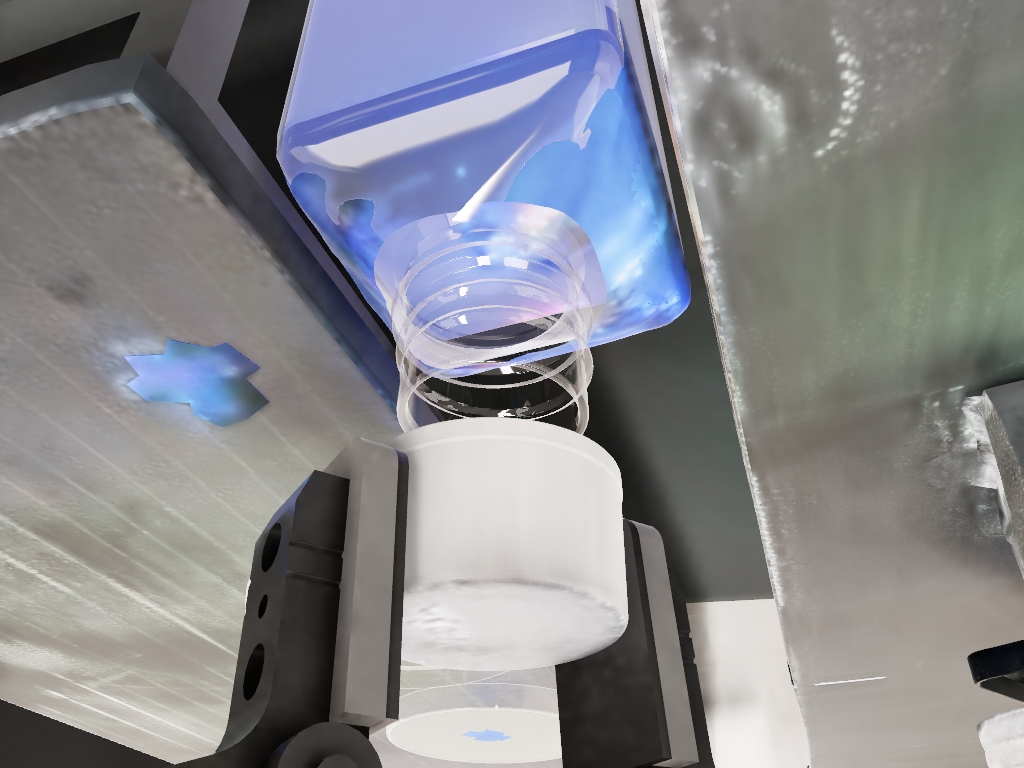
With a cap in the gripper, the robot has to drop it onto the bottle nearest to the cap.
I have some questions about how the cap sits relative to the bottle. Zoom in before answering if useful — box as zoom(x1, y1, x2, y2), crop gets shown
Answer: zoom(220, 140, 760, 680)
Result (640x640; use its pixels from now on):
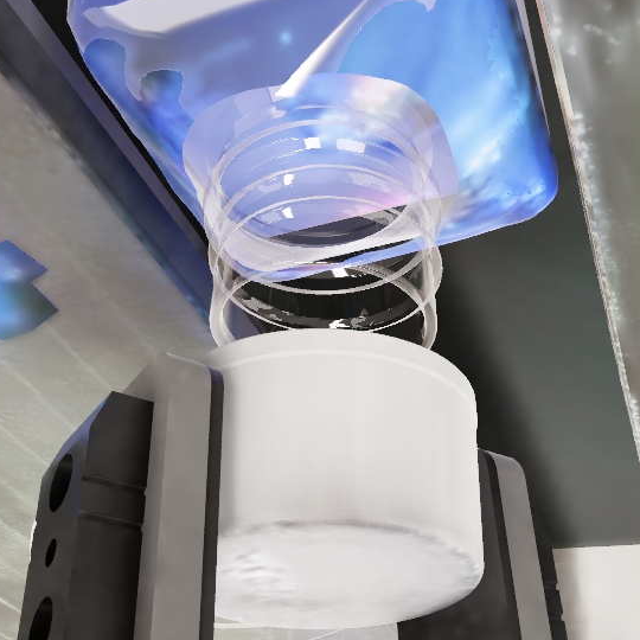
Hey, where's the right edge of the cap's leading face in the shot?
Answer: x=474, y=410
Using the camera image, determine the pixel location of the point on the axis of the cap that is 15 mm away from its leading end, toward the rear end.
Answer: x=320, y=516
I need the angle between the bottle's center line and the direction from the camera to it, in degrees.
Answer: 56
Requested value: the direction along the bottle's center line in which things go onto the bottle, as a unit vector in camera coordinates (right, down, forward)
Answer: [-0.01, -0.80, 0.60]
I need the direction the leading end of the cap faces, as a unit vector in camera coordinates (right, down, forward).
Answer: [-0.01, -0.82, 0.57]
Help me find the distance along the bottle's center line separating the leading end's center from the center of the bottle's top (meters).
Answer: 0.016
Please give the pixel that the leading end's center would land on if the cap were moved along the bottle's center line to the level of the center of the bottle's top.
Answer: x=321, y=309
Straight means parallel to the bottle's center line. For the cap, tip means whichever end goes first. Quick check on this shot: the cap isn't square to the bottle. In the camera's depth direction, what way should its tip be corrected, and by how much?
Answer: Away from the camera, 2°
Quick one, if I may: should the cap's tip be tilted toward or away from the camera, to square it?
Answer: Away
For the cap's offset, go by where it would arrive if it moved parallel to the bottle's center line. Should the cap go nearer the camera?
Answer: No
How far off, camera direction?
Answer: 6 mm too close to the camera.
